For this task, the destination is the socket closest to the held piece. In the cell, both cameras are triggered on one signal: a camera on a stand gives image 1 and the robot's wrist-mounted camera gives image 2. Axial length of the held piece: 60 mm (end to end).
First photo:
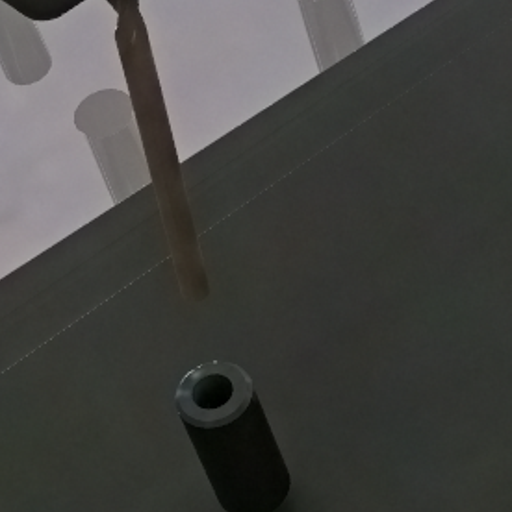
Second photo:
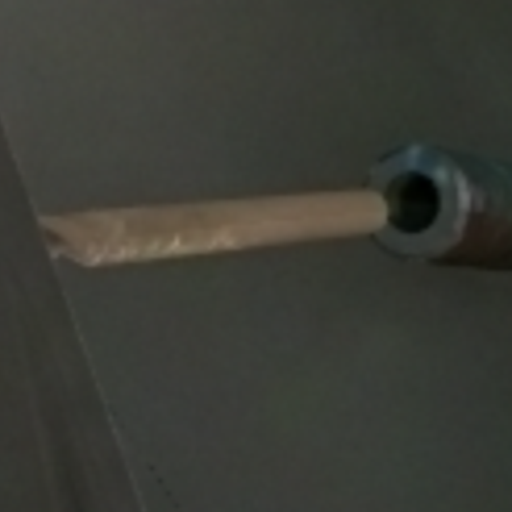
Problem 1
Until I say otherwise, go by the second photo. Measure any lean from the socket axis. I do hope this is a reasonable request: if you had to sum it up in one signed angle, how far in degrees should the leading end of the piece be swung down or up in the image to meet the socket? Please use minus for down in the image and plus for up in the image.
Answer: -5.4°
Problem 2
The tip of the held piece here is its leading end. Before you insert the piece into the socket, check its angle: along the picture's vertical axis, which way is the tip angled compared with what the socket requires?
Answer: Up
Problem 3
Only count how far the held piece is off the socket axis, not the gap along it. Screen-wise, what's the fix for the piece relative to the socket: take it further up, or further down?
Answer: Take it further up on the screen.
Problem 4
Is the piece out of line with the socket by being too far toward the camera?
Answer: Yes
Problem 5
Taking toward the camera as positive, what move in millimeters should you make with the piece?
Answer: -2.3 mm
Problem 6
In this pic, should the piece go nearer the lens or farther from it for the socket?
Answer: Farther
